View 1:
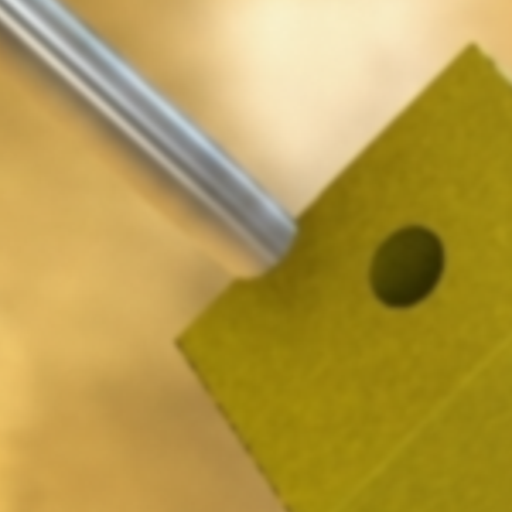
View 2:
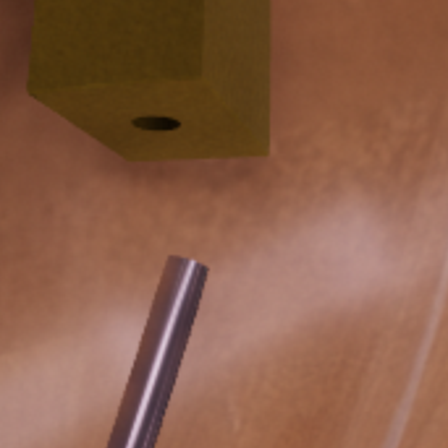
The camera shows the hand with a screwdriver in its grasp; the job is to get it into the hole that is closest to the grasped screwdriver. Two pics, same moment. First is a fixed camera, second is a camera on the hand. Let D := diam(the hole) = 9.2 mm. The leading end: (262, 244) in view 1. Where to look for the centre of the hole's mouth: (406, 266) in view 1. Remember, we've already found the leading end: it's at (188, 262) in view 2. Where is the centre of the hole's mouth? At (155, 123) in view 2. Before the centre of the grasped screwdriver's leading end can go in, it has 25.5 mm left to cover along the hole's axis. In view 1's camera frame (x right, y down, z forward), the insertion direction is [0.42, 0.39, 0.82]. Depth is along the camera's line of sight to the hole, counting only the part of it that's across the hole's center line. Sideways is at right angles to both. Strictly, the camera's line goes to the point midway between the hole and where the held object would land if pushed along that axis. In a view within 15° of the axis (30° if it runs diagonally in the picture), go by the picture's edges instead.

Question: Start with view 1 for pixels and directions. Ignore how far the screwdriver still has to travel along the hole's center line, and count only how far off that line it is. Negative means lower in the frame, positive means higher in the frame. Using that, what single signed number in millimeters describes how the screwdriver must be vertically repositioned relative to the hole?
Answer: +5.6 mm
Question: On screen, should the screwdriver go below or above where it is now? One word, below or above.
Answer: above
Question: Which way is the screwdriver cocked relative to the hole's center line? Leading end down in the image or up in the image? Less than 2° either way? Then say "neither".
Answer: Down
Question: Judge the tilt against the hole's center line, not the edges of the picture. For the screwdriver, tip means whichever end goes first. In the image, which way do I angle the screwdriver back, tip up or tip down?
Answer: Tip up
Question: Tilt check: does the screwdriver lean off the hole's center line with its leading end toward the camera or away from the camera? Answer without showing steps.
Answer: Toward
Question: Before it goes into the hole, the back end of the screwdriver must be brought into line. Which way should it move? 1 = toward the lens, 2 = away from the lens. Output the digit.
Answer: 1
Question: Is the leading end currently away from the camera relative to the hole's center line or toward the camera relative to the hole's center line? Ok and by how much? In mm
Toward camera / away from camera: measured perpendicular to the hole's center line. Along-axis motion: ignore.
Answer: Toward, 4.9 mm
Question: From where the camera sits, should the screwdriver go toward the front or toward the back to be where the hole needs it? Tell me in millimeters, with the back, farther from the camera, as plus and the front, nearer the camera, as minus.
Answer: +4.9 mm
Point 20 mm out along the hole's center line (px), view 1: (296, 195)
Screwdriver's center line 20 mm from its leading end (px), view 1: (121, 118)
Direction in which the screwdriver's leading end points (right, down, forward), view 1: [0.47, 0.57, 0.67]
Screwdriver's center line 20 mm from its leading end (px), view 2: (155, 367)
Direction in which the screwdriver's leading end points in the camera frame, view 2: [0.30, -0.95, 0.05]
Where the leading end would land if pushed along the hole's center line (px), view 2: (194, 128)
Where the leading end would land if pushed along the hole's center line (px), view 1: (408, 332)
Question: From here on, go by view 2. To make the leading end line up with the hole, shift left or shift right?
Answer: Left
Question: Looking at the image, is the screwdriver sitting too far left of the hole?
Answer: No
